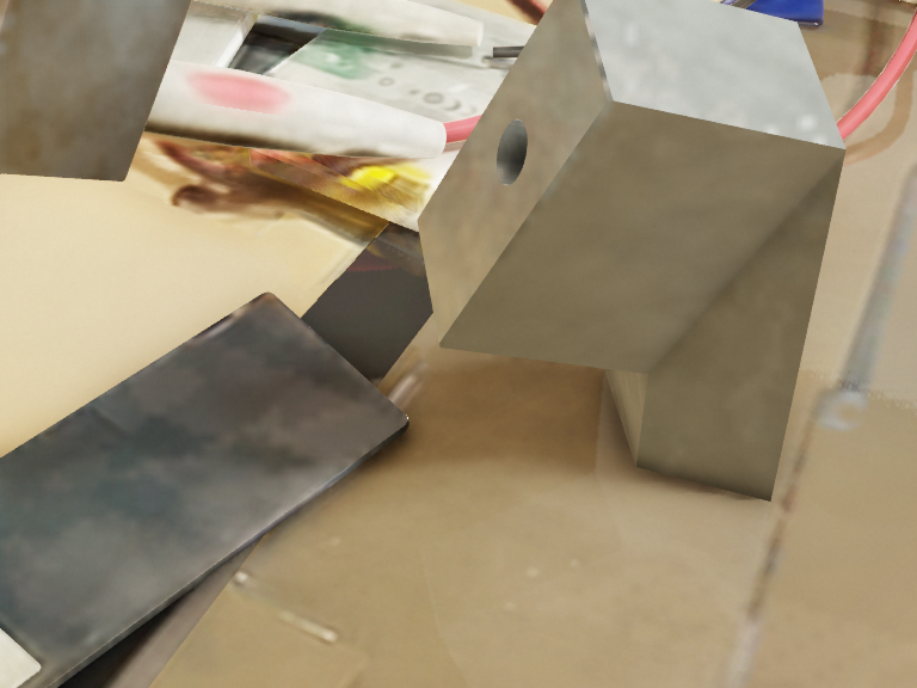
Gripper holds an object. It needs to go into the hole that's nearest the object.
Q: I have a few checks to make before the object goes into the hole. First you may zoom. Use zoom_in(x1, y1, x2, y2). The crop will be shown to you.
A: zoom_in(240, 0, 600, 360)
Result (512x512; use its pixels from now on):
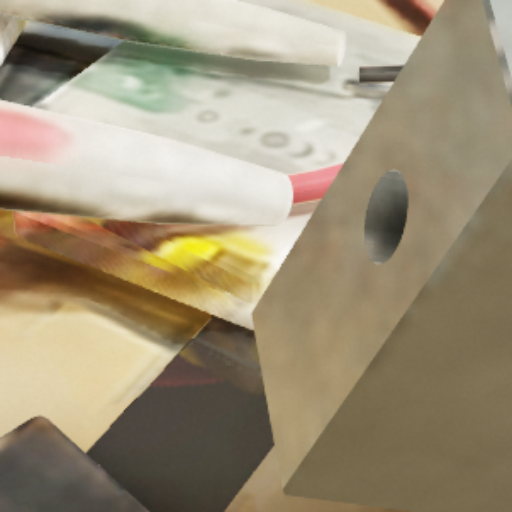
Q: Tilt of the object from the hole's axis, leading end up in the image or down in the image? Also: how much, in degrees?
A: Up, 1°
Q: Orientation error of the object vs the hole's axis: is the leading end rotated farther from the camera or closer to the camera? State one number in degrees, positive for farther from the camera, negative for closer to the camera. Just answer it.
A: 12
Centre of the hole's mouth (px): (385, 216)
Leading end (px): (277, 199)
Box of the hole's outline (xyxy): [364, 169, 408, 264]
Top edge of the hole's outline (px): (394, 169)
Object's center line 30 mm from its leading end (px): (43, 162)
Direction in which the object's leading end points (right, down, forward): [0.81, 0.05, 0.59]
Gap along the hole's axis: 13.8 mm
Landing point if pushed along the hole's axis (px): (386, 219)
